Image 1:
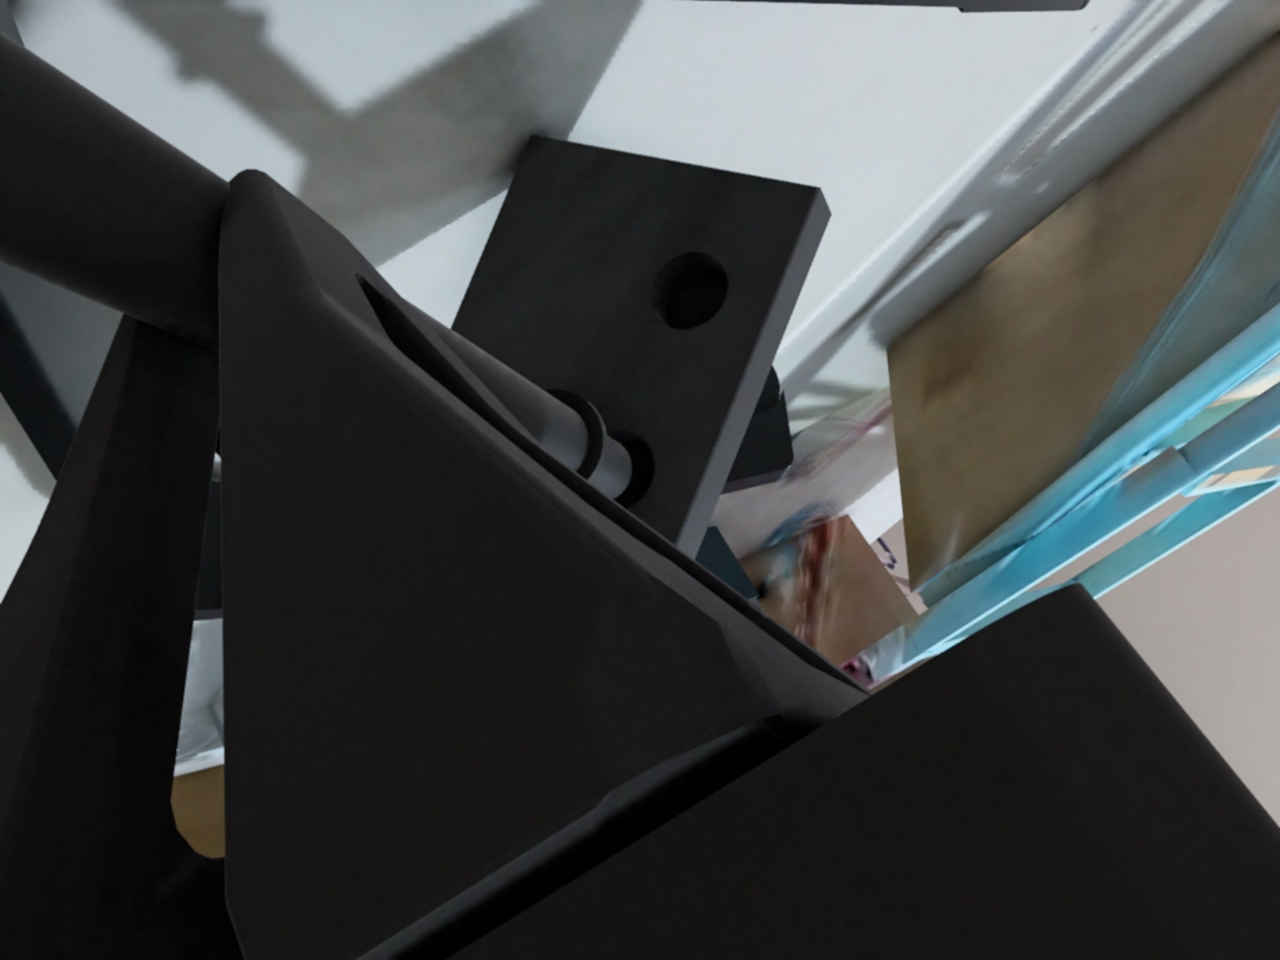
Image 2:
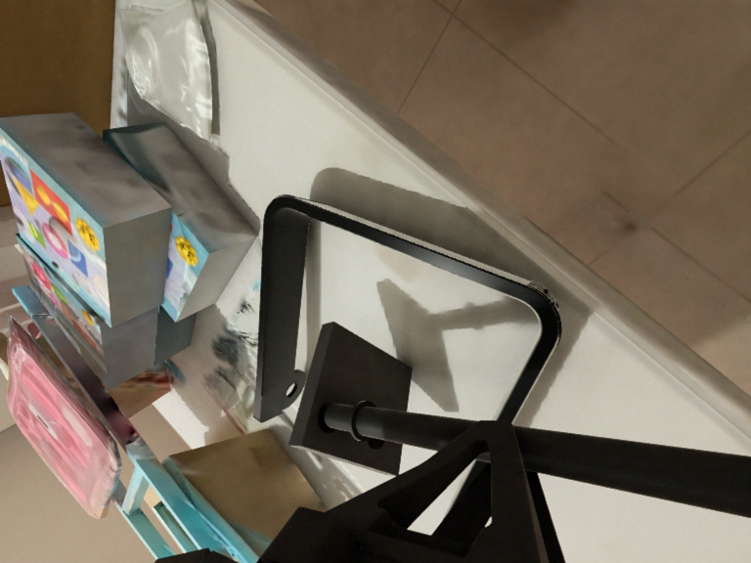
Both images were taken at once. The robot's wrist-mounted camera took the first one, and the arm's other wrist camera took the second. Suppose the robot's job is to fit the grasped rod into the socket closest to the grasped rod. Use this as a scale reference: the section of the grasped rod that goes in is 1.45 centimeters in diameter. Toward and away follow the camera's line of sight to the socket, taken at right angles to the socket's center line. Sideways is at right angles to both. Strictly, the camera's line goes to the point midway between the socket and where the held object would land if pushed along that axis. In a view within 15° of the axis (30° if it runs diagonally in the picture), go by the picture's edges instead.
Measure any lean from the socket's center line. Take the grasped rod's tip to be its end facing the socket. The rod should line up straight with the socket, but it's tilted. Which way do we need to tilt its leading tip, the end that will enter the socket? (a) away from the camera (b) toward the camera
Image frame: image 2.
b

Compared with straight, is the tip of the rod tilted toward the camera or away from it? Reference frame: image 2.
The tip is tilted 2° away from the camera.

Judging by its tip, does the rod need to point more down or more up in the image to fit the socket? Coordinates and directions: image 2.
down

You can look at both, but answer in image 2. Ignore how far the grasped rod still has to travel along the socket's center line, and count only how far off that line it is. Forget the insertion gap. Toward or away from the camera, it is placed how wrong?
Too much toward the camera

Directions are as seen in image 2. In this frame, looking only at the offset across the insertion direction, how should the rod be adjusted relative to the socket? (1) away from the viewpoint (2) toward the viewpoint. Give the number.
1

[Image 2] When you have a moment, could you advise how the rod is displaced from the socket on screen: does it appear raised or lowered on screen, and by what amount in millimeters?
Raised, 1 mm

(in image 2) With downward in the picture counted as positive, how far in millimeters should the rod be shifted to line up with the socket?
+1 mm

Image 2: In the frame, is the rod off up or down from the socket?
up
